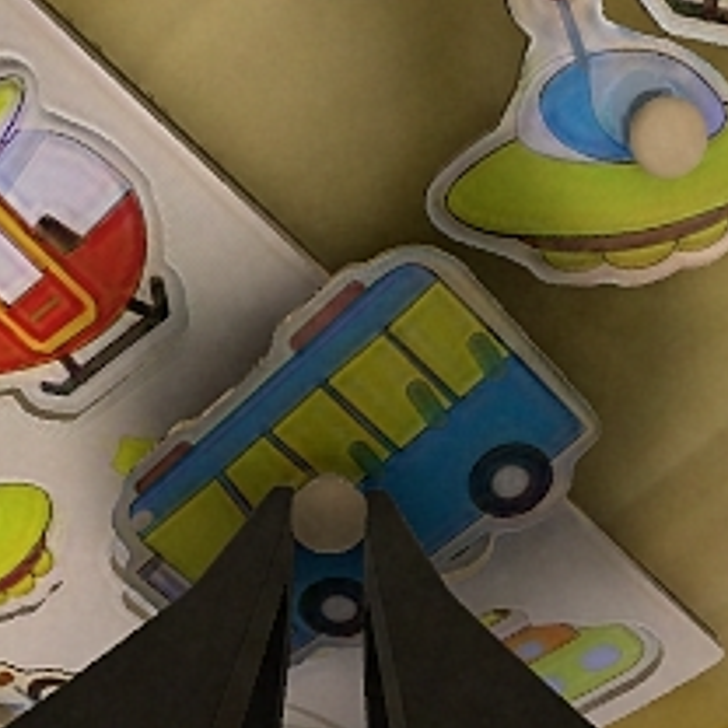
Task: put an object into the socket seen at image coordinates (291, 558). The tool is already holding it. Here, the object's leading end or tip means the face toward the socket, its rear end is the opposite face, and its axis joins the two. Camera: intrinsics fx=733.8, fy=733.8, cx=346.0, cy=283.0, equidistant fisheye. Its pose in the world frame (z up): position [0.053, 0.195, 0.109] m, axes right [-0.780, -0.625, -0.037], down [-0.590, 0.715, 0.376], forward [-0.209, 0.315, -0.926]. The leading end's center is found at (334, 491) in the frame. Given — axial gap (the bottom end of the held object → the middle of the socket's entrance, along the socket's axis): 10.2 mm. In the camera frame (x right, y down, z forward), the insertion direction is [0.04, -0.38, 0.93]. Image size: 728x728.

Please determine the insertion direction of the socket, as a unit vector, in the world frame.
[0.00, 0.00, -1.00]

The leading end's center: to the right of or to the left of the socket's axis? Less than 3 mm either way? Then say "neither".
right

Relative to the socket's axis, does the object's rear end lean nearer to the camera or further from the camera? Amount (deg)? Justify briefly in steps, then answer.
If it were straight, the object would be seen about 38° from end-on
It's seen about 30° from end-on
Its rear end leans 38 - 30 = 8° nearer to the camera, so its leading end points further from the camera
=> nearer, 8 degrees

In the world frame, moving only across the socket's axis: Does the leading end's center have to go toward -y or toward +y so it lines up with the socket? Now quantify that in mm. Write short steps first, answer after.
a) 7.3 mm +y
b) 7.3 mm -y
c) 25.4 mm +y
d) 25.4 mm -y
Move to the right ≈ -6.2 mm, along [-0.85, -0.53, 0.00]
Move further from the camera ≈ 26.0 mm, along [-0.53, 0.85, 0.00]
y: -6.2 × -0.53 + 26.0 × 0.85 = 25.4 mm
=> c

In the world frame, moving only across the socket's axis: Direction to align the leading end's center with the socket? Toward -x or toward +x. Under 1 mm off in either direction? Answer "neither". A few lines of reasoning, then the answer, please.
Move to the right ≈ -6.2 mm, along [-0.85, -0.53, 0.00]
Move further from the camera ≈ 26.0 mm, along [-0.53, 0.85, 0.00]
x: -6.2 × -0.85 + 26.0 × -0.53 = -8.5 mm
=> -x

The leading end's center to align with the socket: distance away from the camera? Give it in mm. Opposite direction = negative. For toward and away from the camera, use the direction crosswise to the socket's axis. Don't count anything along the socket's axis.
26.0

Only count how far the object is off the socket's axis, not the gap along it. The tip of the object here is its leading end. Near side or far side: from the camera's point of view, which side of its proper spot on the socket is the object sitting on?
Near side

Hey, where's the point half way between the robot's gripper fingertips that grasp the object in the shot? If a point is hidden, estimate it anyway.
(329, 517)

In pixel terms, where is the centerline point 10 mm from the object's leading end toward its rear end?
(332, 524)

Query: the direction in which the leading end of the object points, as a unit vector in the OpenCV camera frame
[0.02, -0.23, 0.97]

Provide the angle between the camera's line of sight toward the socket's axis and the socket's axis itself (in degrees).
44 degrees

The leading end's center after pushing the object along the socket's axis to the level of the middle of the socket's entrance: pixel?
(337, 455)
